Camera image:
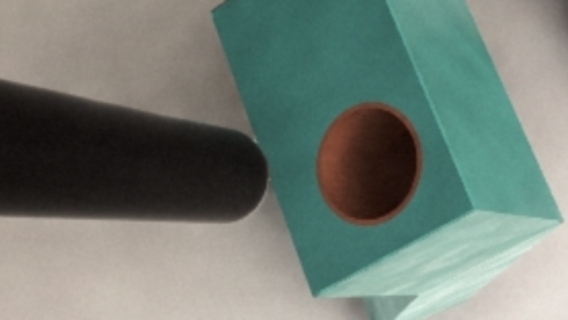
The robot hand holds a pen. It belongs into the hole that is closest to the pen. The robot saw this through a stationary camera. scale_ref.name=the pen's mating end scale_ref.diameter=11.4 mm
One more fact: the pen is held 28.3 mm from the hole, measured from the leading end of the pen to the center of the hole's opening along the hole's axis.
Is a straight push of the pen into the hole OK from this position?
No. Move the pen 4 mm up in the image. Then slide it straight in.
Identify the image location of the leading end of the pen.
(241, 178)
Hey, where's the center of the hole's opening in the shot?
(367, 163)
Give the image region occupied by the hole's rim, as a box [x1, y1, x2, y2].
[321, 108, 416, 219]
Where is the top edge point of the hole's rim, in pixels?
(376, 108)
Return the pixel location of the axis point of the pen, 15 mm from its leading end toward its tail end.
(152, 167)
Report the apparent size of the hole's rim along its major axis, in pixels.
113
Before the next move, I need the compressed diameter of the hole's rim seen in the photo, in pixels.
95
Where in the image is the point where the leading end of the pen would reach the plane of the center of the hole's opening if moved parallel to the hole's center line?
(368, 195)
